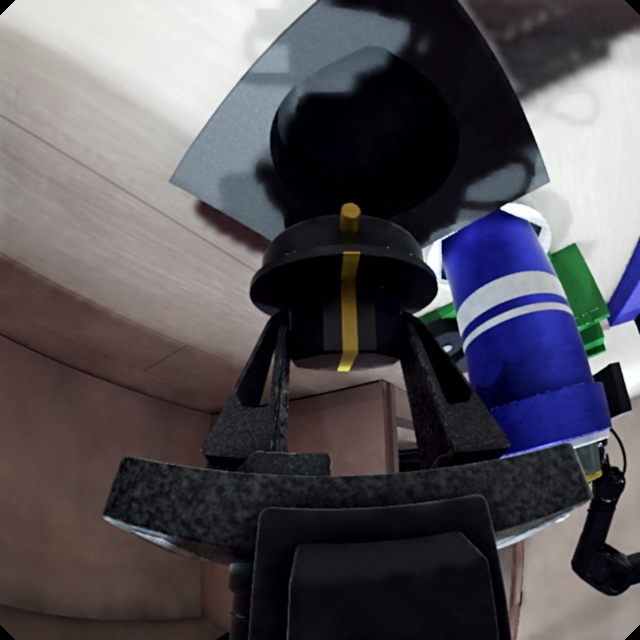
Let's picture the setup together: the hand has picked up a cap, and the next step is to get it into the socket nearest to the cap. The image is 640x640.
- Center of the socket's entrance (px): (366, 150)
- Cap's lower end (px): (342, 259)
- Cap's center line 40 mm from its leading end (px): (345, 348)
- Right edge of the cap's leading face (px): (418, 255)
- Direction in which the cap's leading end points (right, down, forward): [0.00, -0.95, 0.30]
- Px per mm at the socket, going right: 2.4
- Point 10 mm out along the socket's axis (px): (369, 161)
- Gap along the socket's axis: 28.6 mm
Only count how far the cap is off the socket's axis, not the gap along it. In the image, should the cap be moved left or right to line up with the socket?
Right
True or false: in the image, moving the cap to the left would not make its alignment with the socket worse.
False
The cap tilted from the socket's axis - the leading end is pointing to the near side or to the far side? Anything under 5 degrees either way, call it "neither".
Near side
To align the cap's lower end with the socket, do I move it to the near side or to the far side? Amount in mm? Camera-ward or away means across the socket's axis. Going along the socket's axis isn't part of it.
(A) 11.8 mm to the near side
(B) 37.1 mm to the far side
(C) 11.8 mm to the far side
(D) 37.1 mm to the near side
D
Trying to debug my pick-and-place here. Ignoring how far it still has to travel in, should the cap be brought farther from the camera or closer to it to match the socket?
Closer
